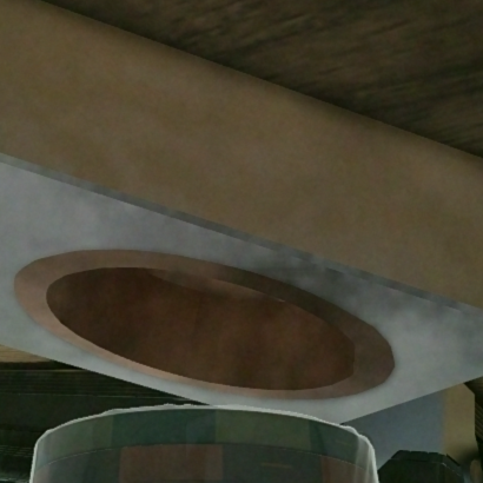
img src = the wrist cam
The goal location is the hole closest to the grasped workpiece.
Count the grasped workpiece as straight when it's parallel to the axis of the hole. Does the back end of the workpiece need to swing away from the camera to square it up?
Yes
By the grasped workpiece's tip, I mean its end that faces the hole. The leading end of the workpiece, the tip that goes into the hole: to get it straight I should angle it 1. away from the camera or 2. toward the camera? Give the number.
2
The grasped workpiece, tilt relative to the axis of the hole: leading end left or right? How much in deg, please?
left, 11°
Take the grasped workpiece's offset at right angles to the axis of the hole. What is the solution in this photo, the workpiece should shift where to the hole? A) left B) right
A
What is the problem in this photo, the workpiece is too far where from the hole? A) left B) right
B
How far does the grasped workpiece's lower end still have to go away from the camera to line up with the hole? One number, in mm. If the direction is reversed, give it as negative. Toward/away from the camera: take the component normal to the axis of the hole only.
3
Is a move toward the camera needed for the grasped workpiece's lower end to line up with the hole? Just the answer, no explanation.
no
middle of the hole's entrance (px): [199, 337]
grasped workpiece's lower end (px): [204, 448]
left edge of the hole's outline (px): [46, 304]
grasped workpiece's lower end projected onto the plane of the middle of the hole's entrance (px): [225, 336]
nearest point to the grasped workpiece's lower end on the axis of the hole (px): [176, 447]
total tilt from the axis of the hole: 11°
